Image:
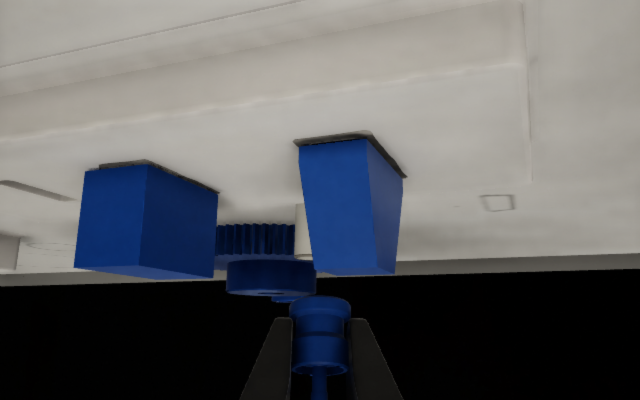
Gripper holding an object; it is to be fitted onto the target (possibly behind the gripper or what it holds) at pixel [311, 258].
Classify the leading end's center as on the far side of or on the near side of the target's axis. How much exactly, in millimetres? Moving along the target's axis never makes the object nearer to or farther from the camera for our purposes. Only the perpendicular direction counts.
Far side, 0.4 mm
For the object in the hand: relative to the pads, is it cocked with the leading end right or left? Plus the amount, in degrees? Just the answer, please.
0 deg
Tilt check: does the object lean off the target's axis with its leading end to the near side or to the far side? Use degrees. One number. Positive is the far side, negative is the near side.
15
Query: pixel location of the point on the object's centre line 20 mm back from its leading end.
(319, 393)
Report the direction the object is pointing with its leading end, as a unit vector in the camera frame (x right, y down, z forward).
[0.01, -0.87, 0.48]
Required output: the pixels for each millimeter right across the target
4.1
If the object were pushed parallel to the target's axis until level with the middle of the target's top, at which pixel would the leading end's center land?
(320, 258)
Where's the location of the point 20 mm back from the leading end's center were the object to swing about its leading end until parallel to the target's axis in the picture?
(318, 393)
